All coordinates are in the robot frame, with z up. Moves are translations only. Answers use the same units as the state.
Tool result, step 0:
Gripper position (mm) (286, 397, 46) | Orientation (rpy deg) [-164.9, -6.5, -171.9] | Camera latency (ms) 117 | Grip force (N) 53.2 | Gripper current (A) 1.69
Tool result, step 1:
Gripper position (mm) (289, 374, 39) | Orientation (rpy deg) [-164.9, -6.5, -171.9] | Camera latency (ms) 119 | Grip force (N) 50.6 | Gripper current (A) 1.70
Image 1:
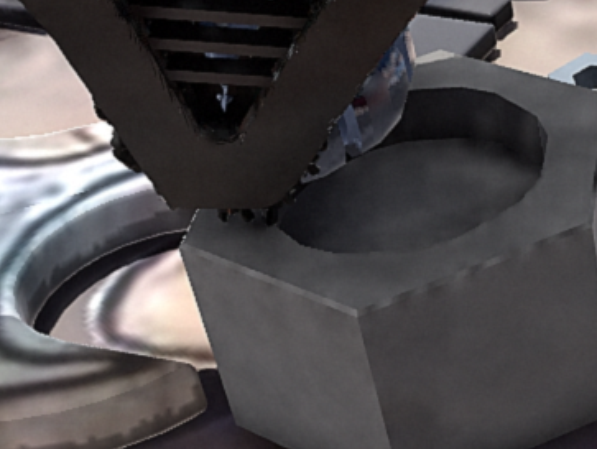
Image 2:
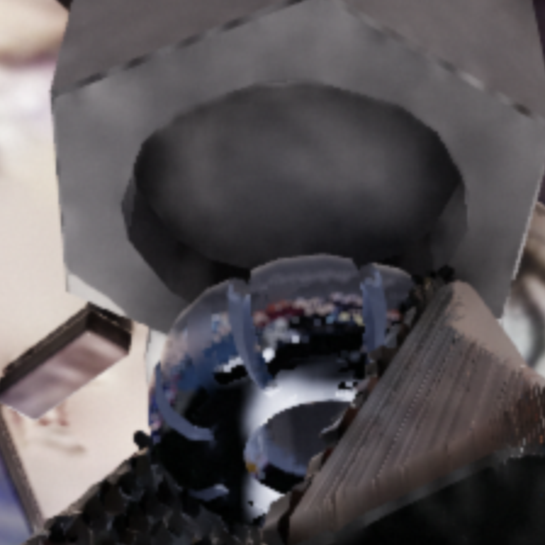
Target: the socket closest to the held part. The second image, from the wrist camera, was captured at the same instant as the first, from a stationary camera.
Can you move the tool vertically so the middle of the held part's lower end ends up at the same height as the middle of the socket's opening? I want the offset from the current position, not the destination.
(0, 0, -5)
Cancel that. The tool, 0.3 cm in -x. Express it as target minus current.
(-3, 0, 0)
